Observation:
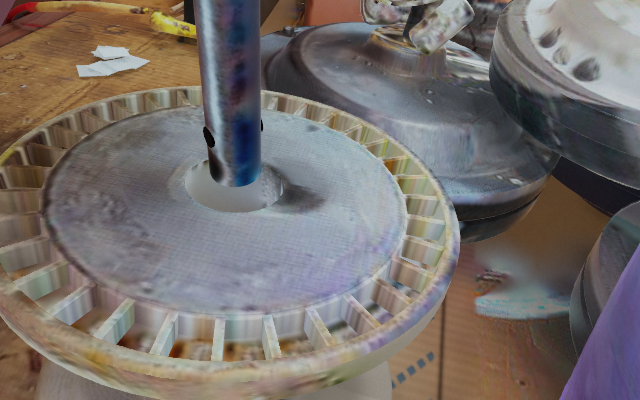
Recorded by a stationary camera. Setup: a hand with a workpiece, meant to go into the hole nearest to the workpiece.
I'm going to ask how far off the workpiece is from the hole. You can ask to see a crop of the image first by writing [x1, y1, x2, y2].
[60, 0, 370, 310]
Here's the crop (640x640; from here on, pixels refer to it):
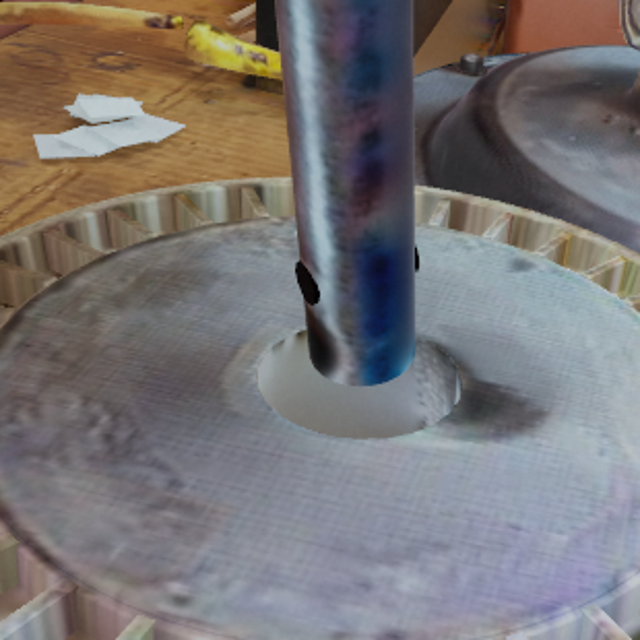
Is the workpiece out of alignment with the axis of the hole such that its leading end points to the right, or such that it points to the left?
Right
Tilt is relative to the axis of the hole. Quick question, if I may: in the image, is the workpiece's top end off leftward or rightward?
It is off 5° leftward.
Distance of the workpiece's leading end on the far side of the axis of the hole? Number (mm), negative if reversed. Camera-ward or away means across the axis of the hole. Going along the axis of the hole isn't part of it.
-0.3
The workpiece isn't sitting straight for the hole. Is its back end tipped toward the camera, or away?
Toward
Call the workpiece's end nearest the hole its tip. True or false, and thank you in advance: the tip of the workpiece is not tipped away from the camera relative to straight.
False
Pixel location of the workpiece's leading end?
(362, 352)
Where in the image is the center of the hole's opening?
(361, 377)
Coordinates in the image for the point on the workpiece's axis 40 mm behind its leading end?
(348, 72)
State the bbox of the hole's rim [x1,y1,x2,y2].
[256, 323, 462, 439]
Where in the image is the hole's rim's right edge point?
(462, 383)
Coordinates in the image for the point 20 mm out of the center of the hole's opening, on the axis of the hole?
(368, 245)
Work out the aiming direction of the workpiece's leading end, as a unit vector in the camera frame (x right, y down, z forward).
[-0.07, 0.71, 0.70]
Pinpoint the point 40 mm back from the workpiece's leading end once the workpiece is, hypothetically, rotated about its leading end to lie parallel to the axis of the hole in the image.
(379, 52)
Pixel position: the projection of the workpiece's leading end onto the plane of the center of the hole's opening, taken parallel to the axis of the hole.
(361, 378)
